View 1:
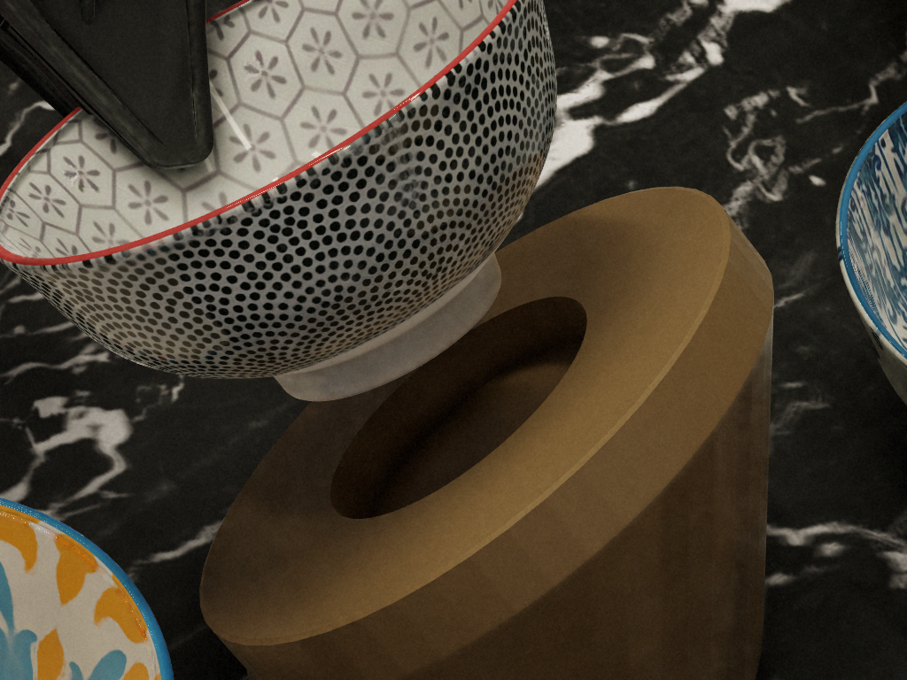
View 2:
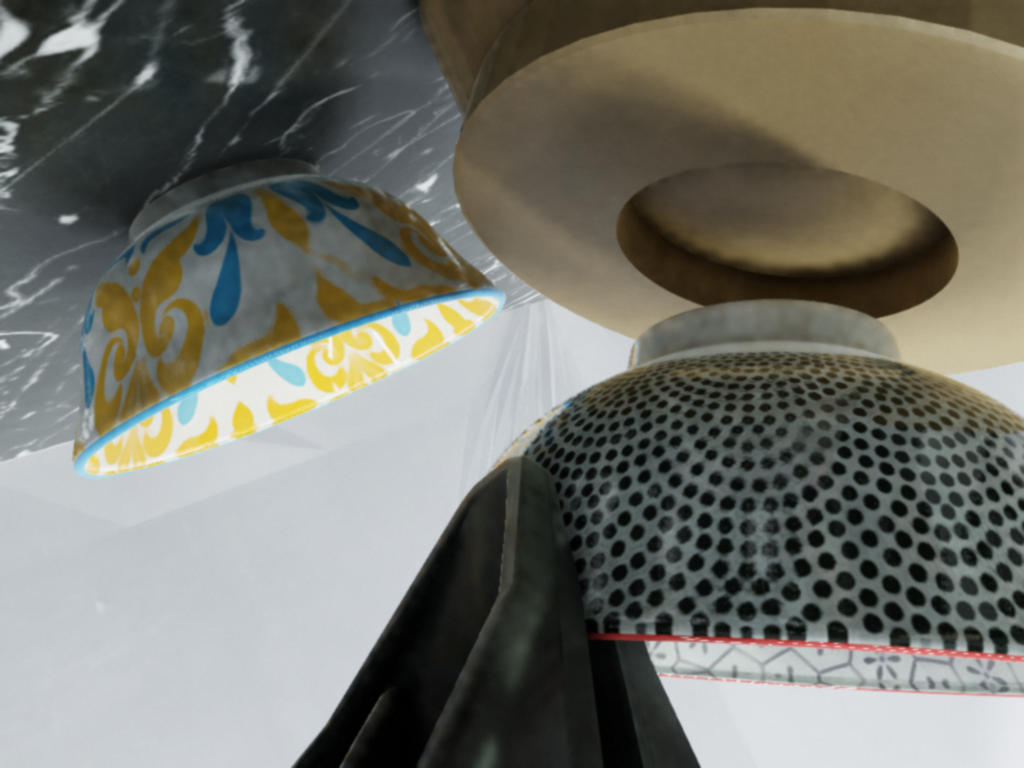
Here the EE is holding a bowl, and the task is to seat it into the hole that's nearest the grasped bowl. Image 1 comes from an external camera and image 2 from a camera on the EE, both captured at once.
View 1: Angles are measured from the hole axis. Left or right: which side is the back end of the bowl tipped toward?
Right

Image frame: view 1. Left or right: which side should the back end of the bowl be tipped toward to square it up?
Left

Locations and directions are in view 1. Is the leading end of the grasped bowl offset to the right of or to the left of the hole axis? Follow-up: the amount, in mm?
Left, 0.3 mm

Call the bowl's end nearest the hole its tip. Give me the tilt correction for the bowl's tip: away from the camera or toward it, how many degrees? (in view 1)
Toward the camera, 2.8°

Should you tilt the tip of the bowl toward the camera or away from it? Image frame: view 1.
toward
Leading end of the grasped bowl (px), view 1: (393, 331)
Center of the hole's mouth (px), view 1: (457, 405)
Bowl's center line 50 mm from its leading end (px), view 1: (274, 119)
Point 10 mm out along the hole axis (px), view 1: (426, 369)
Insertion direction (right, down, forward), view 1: [0.60, 0.73, 0.33]
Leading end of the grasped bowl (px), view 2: (758, 352)
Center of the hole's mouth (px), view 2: (776, 255)
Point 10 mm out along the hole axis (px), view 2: (768, 301)
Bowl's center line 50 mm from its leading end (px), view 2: (766, 624)
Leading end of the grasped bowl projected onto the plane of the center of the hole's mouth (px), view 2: (775, 256)
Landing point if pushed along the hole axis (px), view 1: (456, 406)
